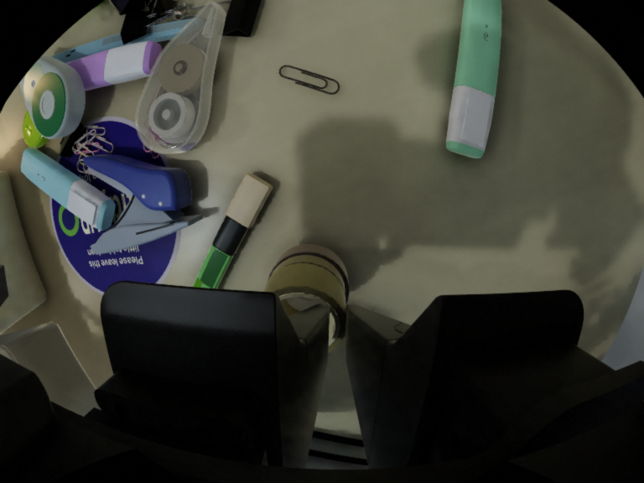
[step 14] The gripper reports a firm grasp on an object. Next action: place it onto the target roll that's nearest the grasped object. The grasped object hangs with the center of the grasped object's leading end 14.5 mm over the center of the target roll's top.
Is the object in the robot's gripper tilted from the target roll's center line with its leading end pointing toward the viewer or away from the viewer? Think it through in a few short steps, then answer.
If it were straight, the object would be seen about 27° from end-on
It's seen about 33° from end-on
Its back end leans 33 - 27 = 6° away from the viewer, so its leading end points toward the viewer
Answer: Toward
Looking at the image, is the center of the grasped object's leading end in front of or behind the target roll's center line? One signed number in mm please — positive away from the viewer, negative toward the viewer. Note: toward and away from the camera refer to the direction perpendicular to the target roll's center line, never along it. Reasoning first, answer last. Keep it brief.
Leading end at (304, 299), target roll at (304, 301)
Gap along the axis ≈ 14.5 mm
Pushed straight on, it lands at (306, 285)
Its miss has a component of 15.9 px toward the viewer
Scale that way ≈ 1.98 px/mm
Offset = 15.9 / 1.98 = 8.0 mm
Answer: -8.0
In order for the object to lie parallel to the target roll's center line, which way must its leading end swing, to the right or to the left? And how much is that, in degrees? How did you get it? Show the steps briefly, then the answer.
Leading end at (304, 299)
10 mm back along its center line: (301, 313)
If it were straight, that would be at (301, 311)
The difference has a component of 0.6 px to the right
At about 2.67 px/mm, that's 0.6 / 2.67 = 0.2 mm
Its back end leans asin(0.2 / 10) = 1° that way, so its leading end points to the left
Answer: Right, 1 deg
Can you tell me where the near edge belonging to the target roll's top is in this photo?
(311, 262)
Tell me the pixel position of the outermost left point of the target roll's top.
(264, 293)
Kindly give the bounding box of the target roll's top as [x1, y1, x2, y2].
[264, 262, 345, 335]
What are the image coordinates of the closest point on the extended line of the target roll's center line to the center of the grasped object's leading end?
(301, 316)
